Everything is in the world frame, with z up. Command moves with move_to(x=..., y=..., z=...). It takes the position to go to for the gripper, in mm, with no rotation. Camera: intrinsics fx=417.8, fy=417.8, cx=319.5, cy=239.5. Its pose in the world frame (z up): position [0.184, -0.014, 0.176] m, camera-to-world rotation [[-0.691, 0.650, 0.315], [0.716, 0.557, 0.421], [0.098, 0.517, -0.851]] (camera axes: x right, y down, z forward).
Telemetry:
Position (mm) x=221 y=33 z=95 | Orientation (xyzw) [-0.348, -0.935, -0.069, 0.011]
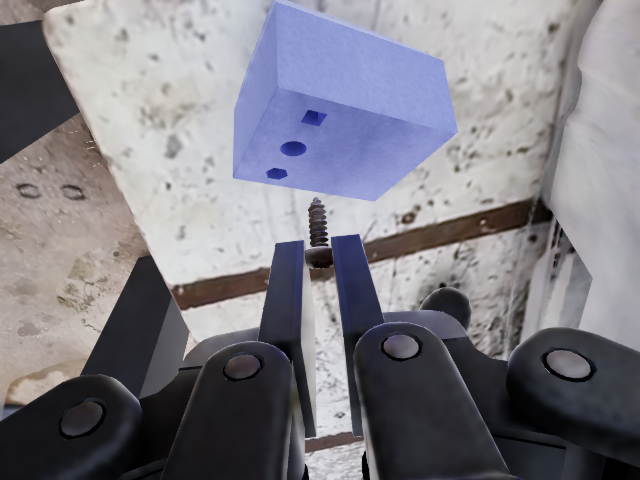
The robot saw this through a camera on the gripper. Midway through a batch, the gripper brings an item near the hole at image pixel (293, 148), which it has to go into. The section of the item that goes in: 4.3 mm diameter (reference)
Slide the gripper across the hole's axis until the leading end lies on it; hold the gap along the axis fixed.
move_to(x=224, y=29, z=96)
